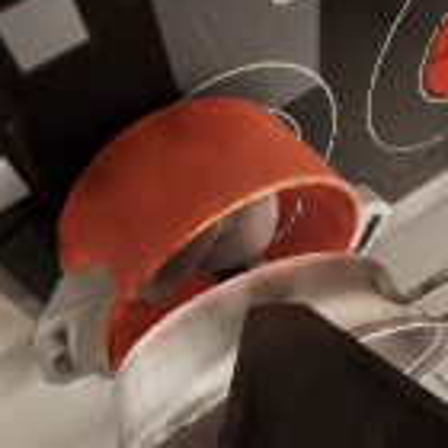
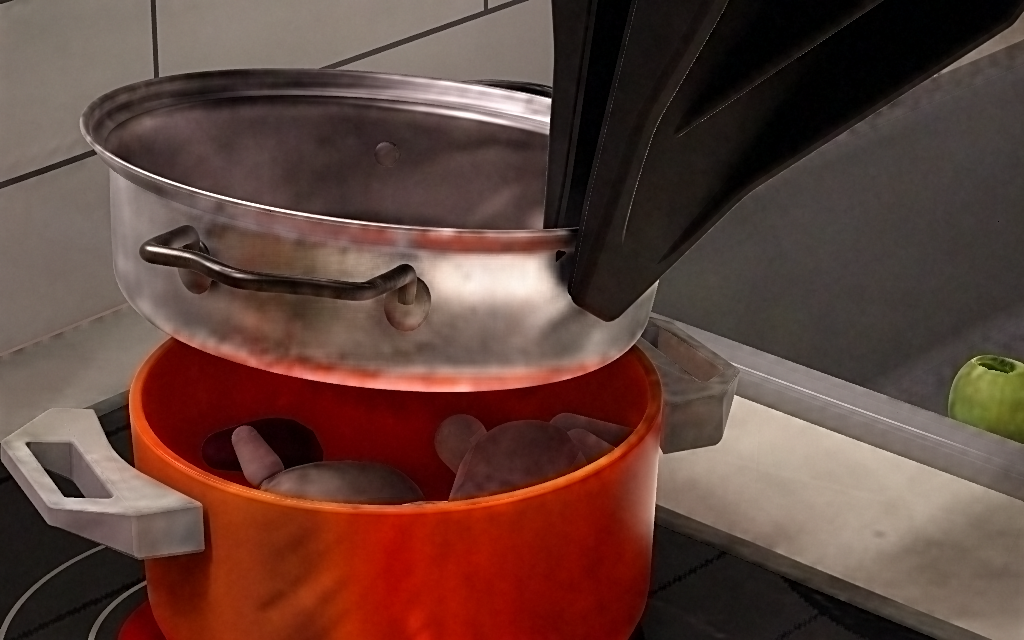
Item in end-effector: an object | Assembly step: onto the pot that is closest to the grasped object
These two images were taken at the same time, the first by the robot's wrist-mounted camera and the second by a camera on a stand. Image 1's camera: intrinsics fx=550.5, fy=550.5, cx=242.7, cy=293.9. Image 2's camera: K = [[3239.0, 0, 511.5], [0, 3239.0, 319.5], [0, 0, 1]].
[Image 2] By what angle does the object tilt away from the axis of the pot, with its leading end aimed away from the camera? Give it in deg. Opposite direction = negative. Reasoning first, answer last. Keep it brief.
If it were straight, the object would be seen about 66° from end-on
It's seen about 73° from end-on
Its back end leans 73 - 66 = 7° further from the camera, so its leading end points nearer to the camera
Answer: -7
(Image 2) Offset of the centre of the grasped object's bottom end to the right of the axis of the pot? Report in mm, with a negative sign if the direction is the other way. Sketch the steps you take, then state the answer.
Leading end at (377, 317), pot at (396, 386)
Gap along the axis ≈ 7.9 mm
Pushed straight on, it lands at (378, 363)
Its miss has a component of 17.9 px to the left
Scale that way ≈ 6.36 px/mm
Offset = 17.9 / 6.36 = 2.8 mm
Answer: -2.8
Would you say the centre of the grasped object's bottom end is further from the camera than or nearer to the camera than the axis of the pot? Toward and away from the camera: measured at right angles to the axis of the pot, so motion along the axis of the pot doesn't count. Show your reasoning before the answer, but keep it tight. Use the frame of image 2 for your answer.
Image 2: leading end at (377, 317), pot at (396, 386)
Image 1: leading end at (250, 333), pot at (244, 294)
Let g be the gap along the axis, d the offset away from image 2's camera, and s the offset to the right in image 2
s ≈ -2.8 mm
In image 2 it looks 10.8 mm out along the axis: 0.9 g + 0.43 d = 10.8
In image 1 it looks -5.3 mm across the axis (right is positive): -0.81 d - 0.58 s = -5.3
Solving: g = 7.9 mm, d = 8.5 mm
Answer: Further
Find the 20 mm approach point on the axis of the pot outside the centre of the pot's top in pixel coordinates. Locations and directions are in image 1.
(284, 349)
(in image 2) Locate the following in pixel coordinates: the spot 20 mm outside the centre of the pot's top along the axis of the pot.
(394, 268)
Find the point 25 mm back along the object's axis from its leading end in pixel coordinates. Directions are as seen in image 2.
(393, 164)
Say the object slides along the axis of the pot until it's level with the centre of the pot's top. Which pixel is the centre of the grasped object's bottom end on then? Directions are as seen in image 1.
(235, 313)
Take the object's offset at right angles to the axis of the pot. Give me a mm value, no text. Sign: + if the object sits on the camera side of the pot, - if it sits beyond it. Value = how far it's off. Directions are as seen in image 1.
-7.3
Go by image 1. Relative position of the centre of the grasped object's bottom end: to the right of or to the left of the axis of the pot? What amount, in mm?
Left, 5.2 mm
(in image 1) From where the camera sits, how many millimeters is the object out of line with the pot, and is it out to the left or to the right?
5.2 mm, to the left
